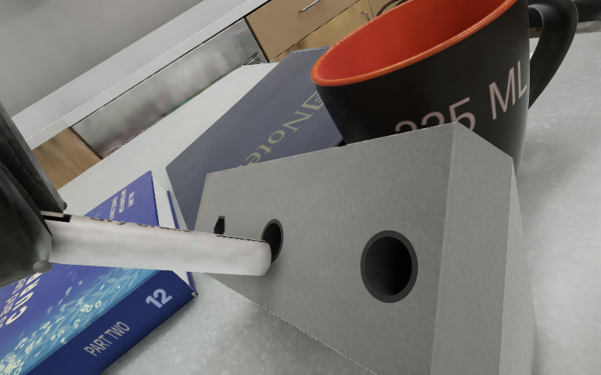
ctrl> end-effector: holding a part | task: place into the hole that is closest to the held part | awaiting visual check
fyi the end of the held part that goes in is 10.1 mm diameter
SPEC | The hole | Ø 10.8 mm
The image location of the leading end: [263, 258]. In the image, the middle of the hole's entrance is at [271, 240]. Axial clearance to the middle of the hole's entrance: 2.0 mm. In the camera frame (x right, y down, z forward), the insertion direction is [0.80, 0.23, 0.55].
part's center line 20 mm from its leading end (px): [196, 251]
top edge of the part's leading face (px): [266, 240]
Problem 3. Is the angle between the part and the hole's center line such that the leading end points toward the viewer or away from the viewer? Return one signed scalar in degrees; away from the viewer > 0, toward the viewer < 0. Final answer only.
0.0
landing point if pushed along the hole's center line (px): [269, 258]
